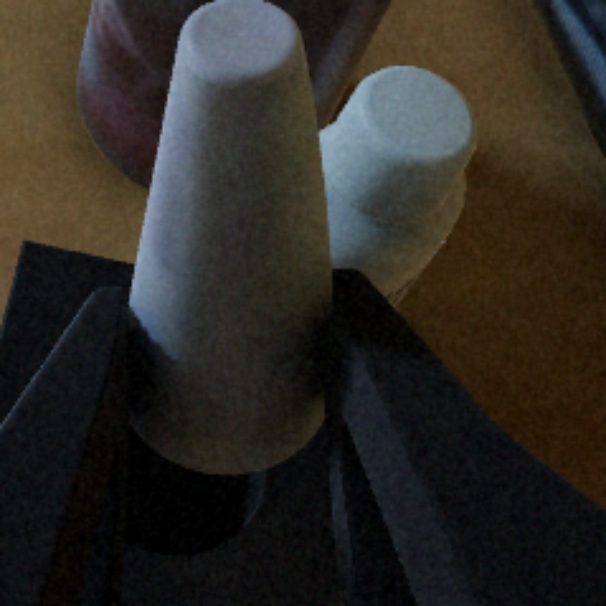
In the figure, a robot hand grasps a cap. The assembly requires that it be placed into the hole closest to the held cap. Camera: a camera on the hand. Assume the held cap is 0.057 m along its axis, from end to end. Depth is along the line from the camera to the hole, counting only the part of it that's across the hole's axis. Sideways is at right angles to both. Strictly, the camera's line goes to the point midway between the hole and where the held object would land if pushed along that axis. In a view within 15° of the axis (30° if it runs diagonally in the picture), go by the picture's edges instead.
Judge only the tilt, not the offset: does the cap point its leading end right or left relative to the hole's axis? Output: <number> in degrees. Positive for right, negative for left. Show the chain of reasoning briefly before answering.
Leading end at (224,379)
50 mm back along its center line: (238,91)
If it were straight, that would be at (375,112)
The difference has a component of 128.9 px left
At about 13.13 px/mm, that's 128.9 / 13.13 = 9.8 mm
Its top leans asin(9.8 / 50) = 11° that way, so its leading end points right
So: 11
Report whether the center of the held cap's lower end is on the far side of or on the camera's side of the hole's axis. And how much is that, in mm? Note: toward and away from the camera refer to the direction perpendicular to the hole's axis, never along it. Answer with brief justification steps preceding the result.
Leading end at (224,379), hole at (171,458)
Gap along the axis ≈ 20.6 mm
Pushed straight in, it lands at (185,446)
Its miss has a component of 17.8 px away from the camera
Scale that way ≈ 7.77 px/mm
Offset = 17.8 / 7.77 = 2.3 mm
So: 2.3 mm to the far side
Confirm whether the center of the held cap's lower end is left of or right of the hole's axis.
Right
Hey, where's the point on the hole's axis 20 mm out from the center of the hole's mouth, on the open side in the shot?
(206,393)
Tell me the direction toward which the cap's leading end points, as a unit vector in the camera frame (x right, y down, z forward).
[0.00, 0.64, 0.76]
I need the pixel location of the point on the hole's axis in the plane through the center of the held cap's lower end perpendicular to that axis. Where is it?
(208,391)
